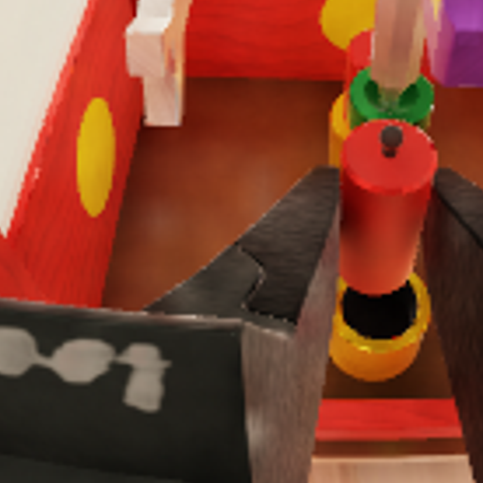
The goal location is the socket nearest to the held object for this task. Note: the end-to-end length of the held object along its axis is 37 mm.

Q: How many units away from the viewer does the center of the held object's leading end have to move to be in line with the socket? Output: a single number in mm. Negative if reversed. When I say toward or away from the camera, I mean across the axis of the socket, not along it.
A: -2.1
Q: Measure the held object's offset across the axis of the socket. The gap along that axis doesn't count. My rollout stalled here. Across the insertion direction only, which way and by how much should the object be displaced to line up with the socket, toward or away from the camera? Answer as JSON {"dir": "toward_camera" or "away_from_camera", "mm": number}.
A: {"dir": "toward_camera", "mm": 2.1}
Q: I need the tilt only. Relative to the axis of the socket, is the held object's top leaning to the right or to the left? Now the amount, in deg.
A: 1 degree left
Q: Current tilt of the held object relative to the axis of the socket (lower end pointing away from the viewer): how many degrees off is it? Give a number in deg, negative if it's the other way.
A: -2
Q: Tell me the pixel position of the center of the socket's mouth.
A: (379, 304)
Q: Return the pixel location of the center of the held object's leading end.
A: (374, 262)
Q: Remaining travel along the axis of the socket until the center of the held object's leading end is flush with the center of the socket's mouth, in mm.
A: 12.9 mm
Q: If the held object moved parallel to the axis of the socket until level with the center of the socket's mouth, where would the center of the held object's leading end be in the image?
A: (369, 292)
